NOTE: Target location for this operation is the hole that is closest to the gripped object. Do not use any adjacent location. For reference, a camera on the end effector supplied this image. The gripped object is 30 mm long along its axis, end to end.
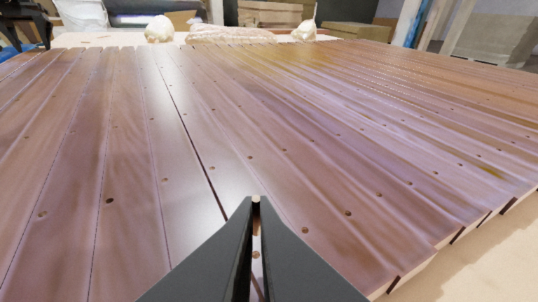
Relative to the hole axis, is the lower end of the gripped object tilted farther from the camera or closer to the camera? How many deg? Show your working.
If it were straight, the gripped object would be seen about 35° from end-on
It's seen about 31° from end-on
Its top leans 35 - 31 = 4° closer to the camera, so its lower end points farther from the camera
=> 4° farther
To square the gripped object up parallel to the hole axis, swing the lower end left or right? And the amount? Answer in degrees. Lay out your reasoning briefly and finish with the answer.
Lower end at (256, 232)
30 mm back along its center line: (256, 198)
If it were straight, that would be at (257, 195)
The difference has a component of 1.1 px left
At about 2.03 px/mm, that's 1.1 / 2.03 = 0.5 mm
Its top leans asin(0.5 / 30) = 1° that way, so its lower end points right
=> 1° left
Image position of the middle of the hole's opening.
(255, 254)
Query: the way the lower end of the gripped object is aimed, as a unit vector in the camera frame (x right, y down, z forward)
[-0.04, 0.78, 0.62]
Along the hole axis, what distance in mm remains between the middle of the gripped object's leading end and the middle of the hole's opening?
21.9 mm
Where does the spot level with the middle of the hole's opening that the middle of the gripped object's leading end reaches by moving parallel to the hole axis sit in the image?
(255, 253)
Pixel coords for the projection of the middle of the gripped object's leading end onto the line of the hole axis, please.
(256, 233)
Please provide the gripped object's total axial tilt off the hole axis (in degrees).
4
